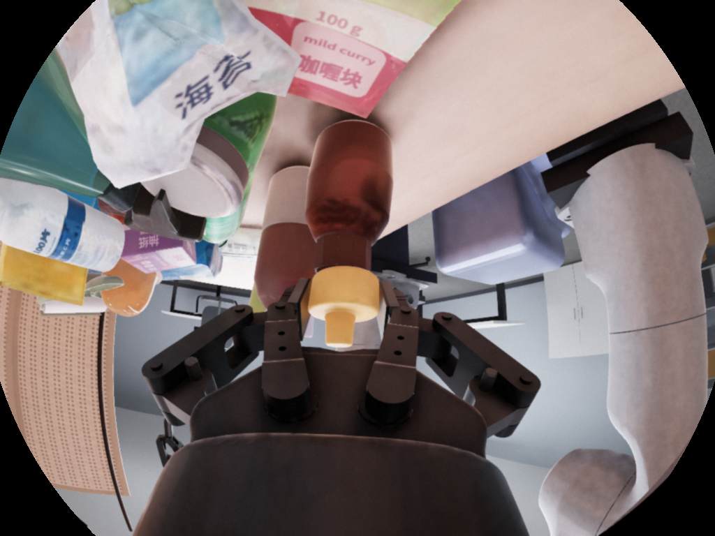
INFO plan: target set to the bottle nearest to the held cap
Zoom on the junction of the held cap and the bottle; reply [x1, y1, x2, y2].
[260, 240, 410, 390]
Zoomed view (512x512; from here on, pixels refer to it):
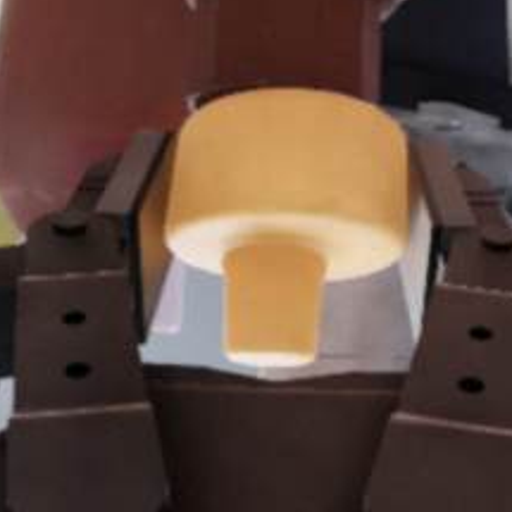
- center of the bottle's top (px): [281, 109]
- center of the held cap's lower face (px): [293, 137]
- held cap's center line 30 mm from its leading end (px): [287, 303]
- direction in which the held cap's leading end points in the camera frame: [0.01, -0.89, 0.46]
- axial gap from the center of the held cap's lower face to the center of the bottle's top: 5.7 mm
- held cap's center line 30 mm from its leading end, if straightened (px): [286, 308]
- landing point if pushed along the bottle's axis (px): [294, 106]
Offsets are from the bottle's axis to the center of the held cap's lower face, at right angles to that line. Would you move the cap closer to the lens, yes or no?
No
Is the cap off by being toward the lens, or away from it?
Toward the lens, 2.7 mm.
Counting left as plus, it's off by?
-2.2 mm
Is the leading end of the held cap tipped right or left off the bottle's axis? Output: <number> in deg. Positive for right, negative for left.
0
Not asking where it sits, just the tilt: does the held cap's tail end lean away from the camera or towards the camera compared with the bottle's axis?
towards
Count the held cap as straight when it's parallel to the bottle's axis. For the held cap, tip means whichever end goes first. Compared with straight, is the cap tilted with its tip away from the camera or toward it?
It's tilted with its tip away from the camera.
